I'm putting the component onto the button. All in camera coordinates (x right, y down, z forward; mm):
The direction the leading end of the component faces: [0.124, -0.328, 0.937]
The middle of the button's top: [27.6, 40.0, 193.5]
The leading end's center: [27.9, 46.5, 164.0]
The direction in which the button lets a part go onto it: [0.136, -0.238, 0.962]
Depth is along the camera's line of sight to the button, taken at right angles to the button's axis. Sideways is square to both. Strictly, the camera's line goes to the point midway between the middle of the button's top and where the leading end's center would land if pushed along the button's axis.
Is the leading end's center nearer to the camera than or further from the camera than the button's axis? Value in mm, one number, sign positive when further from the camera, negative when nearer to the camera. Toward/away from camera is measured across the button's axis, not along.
-0.5
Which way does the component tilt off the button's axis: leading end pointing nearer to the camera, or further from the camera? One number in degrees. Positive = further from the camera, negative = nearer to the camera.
-5
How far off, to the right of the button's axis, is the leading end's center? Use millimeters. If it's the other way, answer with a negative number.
+4.4
